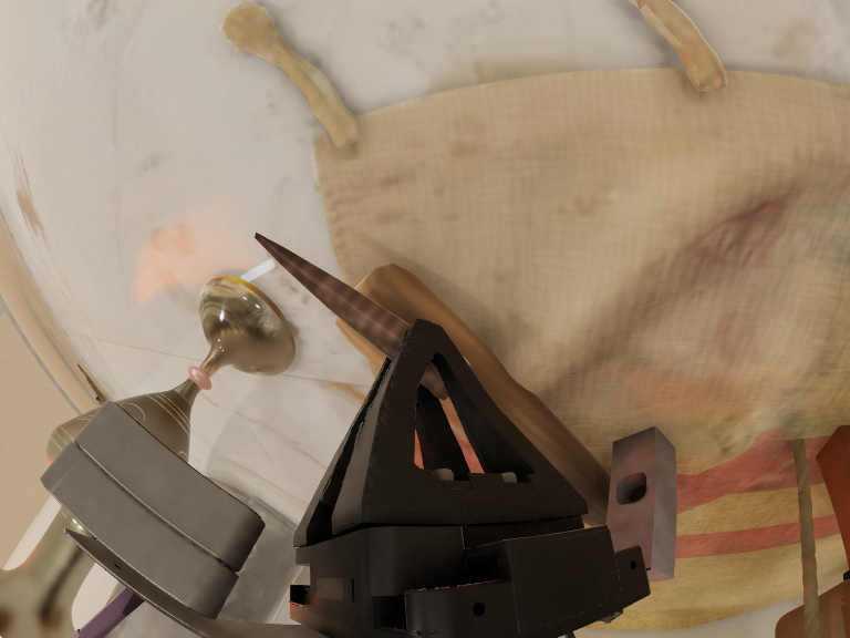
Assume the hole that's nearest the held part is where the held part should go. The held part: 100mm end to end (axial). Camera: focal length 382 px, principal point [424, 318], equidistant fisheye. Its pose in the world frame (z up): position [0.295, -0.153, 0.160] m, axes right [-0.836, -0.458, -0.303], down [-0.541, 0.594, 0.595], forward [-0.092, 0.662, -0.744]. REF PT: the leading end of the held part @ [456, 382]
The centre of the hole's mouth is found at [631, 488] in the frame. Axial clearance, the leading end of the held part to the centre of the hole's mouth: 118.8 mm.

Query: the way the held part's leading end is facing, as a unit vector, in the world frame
[-1.00, -0.01, 0.08]
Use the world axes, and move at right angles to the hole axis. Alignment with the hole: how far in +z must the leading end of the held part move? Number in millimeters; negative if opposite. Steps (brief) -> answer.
Move down in the image ≈ -10.7 mm, along [0.11, 0.72, 0.68]
Move away from the camera ≈ 0.3 mm, along [0.10, 0.68, -0.73]
z: -10.7 × 0.68 + 0.3 × -0.73 = -7.5 mm
Answer: -7.5
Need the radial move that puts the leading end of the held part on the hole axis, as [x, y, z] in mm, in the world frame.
[-1.1, -7.5, -7.6]
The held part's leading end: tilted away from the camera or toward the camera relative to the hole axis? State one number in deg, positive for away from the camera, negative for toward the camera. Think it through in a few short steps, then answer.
If it were straight, the held part would be seen about 70° from end-on
It's seen about 79° from end-on
Its back end leans 79 - 70 = 9° away from the camera, so its leading end points toward the camera
Answer: -9
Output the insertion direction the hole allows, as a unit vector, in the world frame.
[-0.99, 0.14, 0.00]
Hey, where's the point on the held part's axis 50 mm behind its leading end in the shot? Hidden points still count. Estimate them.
[350, 306]
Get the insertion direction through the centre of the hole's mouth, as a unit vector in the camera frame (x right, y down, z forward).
[0.76, 0.62, 0.19]
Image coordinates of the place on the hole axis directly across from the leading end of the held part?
[473, 360]
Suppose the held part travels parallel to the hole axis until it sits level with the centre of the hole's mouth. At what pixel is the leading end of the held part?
[619, 504]
